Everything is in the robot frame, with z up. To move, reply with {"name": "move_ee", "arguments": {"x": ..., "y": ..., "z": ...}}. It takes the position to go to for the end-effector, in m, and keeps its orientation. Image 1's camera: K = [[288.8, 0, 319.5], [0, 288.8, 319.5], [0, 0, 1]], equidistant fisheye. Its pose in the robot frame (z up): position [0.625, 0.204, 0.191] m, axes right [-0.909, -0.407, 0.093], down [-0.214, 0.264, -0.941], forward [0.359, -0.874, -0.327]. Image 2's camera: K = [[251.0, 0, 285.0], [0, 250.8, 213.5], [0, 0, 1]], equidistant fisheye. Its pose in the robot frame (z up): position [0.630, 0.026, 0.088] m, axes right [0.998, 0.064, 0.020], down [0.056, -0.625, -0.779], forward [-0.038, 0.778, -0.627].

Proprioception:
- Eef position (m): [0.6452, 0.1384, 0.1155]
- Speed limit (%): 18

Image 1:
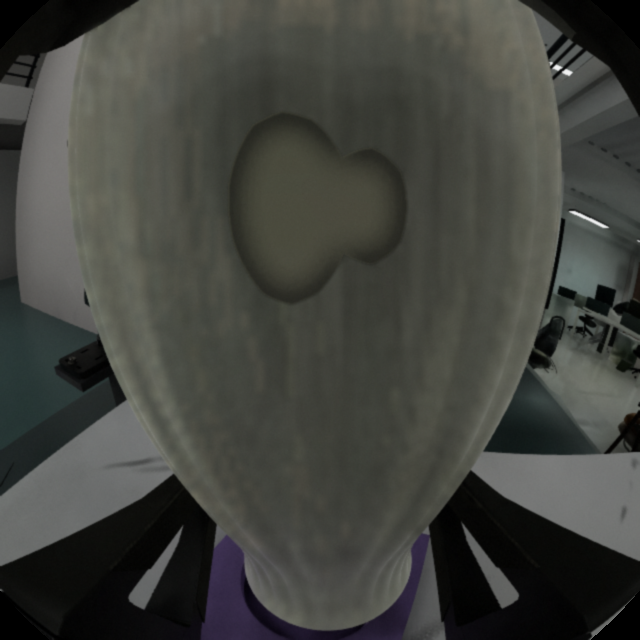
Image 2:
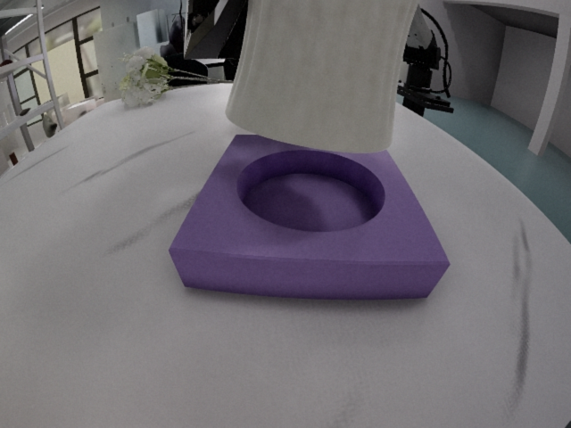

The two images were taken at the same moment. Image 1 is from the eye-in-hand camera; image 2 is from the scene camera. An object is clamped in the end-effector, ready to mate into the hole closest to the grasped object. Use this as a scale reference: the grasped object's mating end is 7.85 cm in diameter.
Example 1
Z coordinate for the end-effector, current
0.1155 m

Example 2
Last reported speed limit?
18%

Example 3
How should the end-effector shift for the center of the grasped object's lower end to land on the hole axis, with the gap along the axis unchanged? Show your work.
Now at [0.6452, 0.1384, 0.1155]
Move by [0.0034, 0.0019, 0.0000]
x: 0.6452 + 0.0034 = 0.6486
y: 0.1384 + 0.0019 = 0.1403
z: 0.1155 + 0.0000 = 0.1155
Answer: {"name": "move_ee", "arguments": {"x": 0.6486, "y": 0.1403, "z": 0.1155}}

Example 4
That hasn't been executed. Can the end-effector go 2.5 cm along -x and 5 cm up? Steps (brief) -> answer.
Now at [0.6452, 0.1384, 0.1155]
Move by [-0.0250, 0.0000, 0.0500]
x: 0.6452 - 0.0250 = 0.6202
y: 0.1384 + 0.0000 = 0.1384
z: 0.1155 + 0.0500 = 0.1655
Answer: {"name": "move_ee", "arguments": {"x": 0.6202, "y": 0.1384, "z": 0.1655}}
